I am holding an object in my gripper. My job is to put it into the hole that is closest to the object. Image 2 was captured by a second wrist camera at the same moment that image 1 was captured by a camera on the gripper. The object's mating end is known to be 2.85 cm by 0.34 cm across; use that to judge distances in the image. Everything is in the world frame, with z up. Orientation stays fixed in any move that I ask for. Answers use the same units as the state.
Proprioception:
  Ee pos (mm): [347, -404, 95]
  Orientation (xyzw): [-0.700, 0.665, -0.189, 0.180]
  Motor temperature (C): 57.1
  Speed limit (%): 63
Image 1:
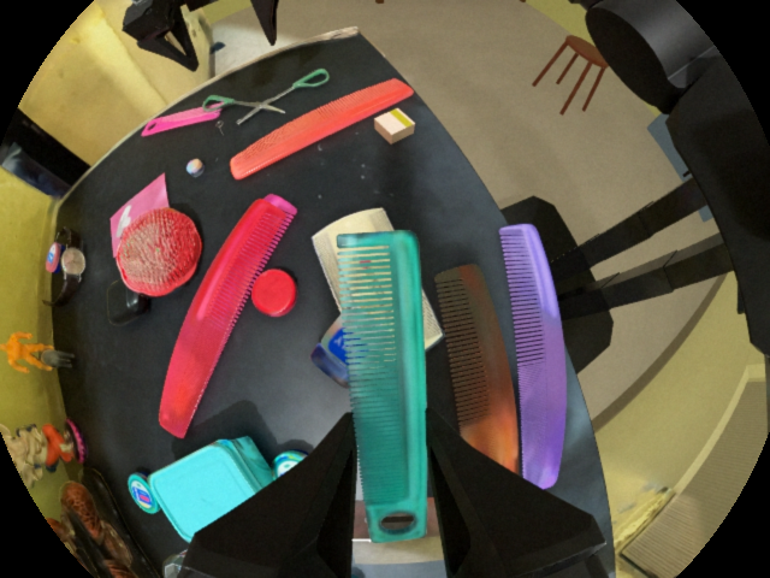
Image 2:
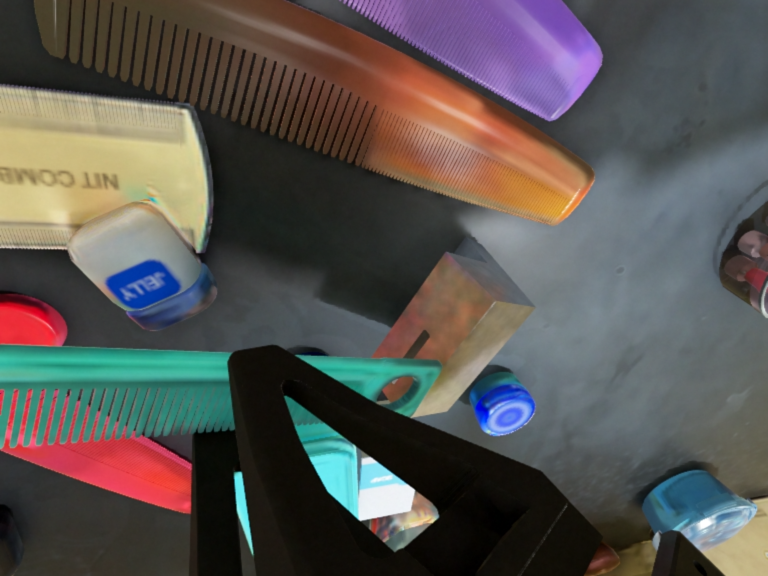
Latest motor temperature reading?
57.1 C
